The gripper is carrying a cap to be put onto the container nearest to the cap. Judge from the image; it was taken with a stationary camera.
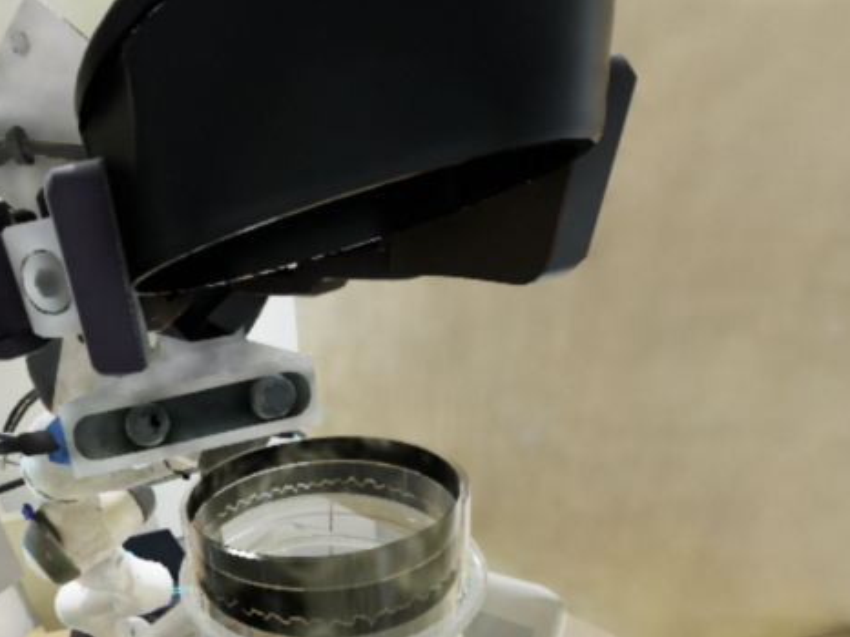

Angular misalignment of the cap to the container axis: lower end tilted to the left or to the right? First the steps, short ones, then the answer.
Lower end at (322, 239)
10 mm back along its center line: (312, 147)
If it were straight, that would be at (317, 144)
The difference has a component of 5.1 px to the left
At about 8.78 px/mm, that's 5.1 / 8.78 = 0.6 mm
Its rear end leans asin(0.6 / 10) = 3° that way, so its lower end points to the right
So: right

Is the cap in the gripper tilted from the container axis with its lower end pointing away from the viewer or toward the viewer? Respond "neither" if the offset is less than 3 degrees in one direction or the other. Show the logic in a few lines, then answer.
Lower end at (322, 239)
10 mm back along its center line: (312, 147)
If it were straight, that would be at (317, 144)
The difference has a component of 1.3 px away from the viewer
At about 1.68 px/mm, that's 1.3 / 1.68 = 0.8 mm
Its rear end leans asin(0.8 / 10) = 5° that way, so its lower end points toward the viewer
So: toward

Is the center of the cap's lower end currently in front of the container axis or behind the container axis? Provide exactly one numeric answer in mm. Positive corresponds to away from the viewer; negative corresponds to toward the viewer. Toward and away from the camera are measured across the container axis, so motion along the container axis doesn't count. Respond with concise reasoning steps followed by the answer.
Lower end at (322, 239), container at (311, 483)
Gap along the axis ≈ 36.7 mm
Pushed straight on, it lands at (336, 488)
Its miss has a component of 6.9 px toward the viewer
Scale that way ≈ 2.51 px/mm
Offset = 6.9 / 2.51 = 2.7 mm
So: -2.7

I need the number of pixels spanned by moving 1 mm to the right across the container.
5.8

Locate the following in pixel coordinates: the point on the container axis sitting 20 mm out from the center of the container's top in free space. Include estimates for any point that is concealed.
(301, 369)

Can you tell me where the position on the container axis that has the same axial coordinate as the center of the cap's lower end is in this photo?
(291, 247)
